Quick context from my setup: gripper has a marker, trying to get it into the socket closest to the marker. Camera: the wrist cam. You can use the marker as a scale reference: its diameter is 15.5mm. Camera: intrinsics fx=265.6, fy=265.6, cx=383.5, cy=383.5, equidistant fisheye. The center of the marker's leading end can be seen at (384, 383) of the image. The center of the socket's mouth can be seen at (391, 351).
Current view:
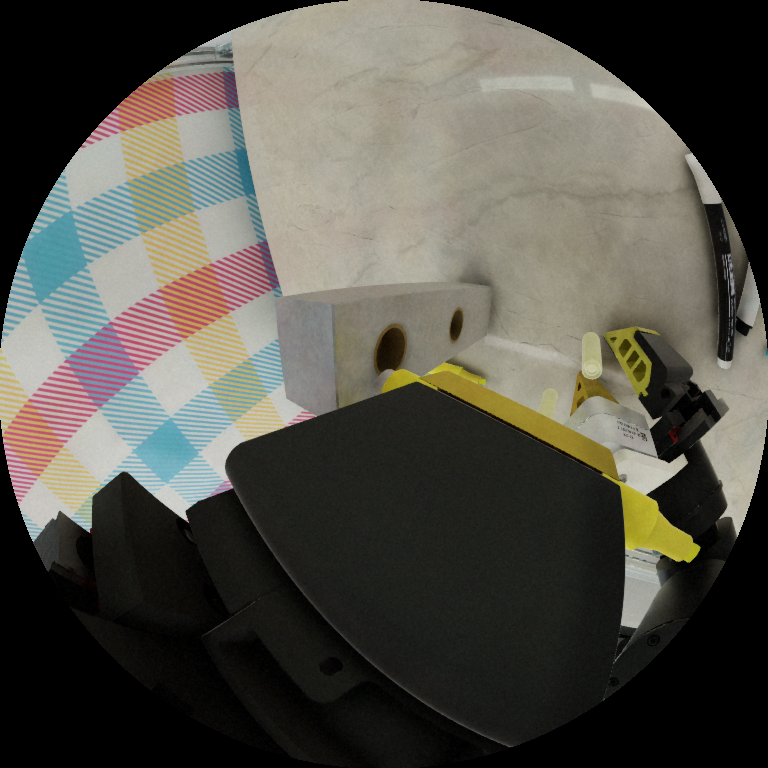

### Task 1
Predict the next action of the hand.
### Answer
Swing the marker's rear end 7° toward the top of the picture and 5° further from the camera, pivoting on its leading end. Move the marker 12 mm toward the top of the picture and 2 mm further from the camera. Then slide it straight in.
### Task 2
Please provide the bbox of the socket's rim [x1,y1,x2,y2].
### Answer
[376, 327, 404, 374]
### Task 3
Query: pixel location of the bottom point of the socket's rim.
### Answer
(384, 374)
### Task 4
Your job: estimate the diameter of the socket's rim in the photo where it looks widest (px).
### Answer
48 px
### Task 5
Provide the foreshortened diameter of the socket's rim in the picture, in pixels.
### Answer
27 px
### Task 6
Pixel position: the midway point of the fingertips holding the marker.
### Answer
(527, 439)
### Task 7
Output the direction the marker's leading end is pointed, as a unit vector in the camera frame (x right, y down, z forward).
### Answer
[-0.70, -0.39, 0.60]
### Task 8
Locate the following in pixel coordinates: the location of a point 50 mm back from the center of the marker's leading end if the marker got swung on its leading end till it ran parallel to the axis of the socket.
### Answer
(520, 430)
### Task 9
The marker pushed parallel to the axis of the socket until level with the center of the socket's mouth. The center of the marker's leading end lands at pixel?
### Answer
(379, 381)
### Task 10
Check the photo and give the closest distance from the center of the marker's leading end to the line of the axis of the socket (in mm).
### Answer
12 mm
